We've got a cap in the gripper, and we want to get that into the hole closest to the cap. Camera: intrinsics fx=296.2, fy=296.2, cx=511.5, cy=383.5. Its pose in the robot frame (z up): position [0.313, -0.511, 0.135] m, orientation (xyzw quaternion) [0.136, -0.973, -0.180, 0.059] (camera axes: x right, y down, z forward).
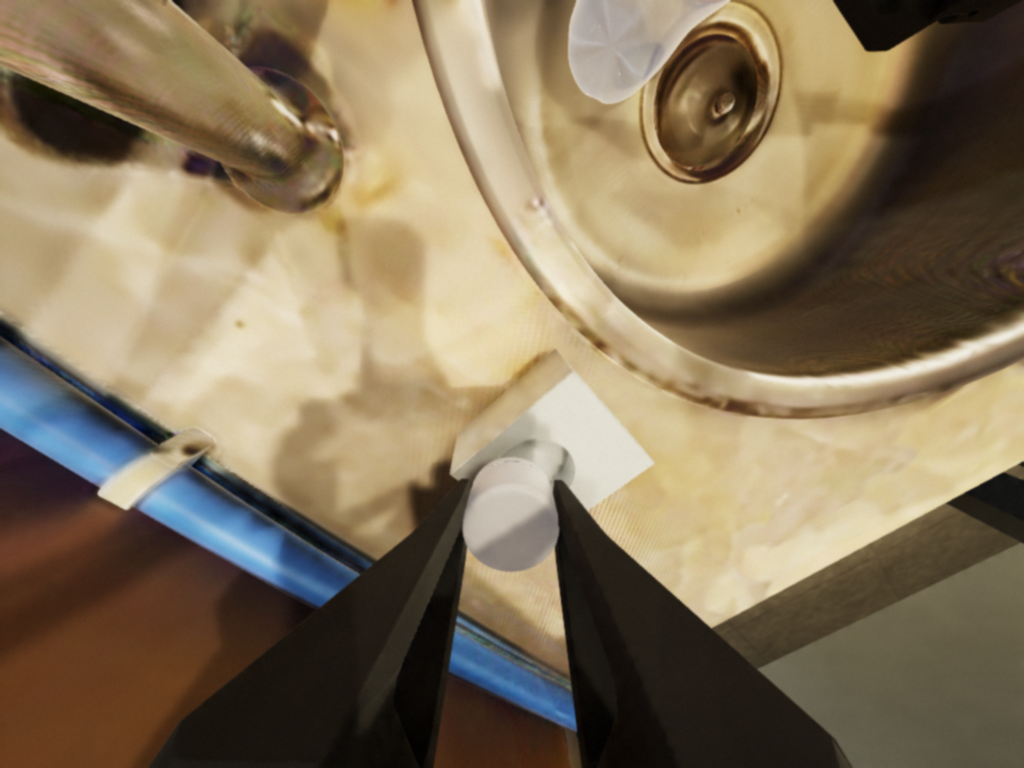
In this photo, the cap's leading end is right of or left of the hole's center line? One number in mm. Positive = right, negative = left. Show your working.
Leading end at (511, 494), hole at (534, 474)
Gap along the axis ≈ 11.9 mm
Pushed straight in, it lands at (509, 474)
Its miss has a component of 24.2 px left
Scale that way ≈ 2.37 px/mm
Offset = 24.2 / 2.37 = 10.2 mm
Answer: -10.2
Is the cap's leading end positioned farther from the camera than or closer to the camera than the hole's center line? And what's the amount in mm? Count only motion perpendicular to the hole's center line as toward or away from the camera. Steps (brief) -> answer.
Leading end at (511, 494), hole at (534, 474)
Gap along the axis ≈ 11.9 mm
Pushed straight in, it lands at (509, 474)
Its miss has a component of 4.0 px closer to the camera
Scale that way ≈ 1.93 px/mm
Offset = 4.0 / 1.93 = 2.1 mm
Answer: 2.1 mm closer
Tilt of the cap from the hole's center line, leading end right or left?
Right
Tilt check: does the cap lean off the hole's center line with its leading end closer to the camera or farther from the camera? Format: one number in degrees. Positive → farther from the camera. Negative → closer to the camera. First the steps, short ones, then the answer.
If it were straight, the cap would be seen about 42° from end-on
It's seen about 30° from end-on
Its rear end leans 42 - 30 = 12° closer to the camera, so its leading end points farther from the camera
Answer: 12
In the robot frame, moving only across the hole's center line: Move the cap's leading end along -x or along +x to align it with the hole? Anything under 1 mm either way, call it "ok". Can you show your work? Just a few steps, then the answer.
Move right ≈ 10.2 mm, along [-0.91, -0.41, 0.00]
Move farther from the camera ≈ 2.1 mm, along [-0.41, 0.91, 0.00]
x: 10.2 × -0.91 + 2.1 × -0.41 = -10.1 mm
Answer: -x
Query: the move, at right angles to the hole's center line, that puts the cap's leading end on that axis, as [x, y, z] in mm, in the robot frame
[-10.2, -2.3, 0.0]
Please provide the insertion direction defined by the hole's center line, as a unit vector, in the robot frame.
[0.00, 0.00, -1.00]
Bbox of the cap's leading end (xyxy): [471, 457, 550, 530]
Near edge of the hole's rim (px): (529, 439)
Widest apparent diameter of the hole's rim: 83 px
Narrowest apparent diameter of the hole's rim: 67 px
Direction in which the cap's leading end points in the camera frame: [0.01, -0.17, 0.99]
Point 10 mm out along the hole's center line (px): (537, 491)
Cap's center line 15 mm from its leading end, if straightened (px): (514, 526)
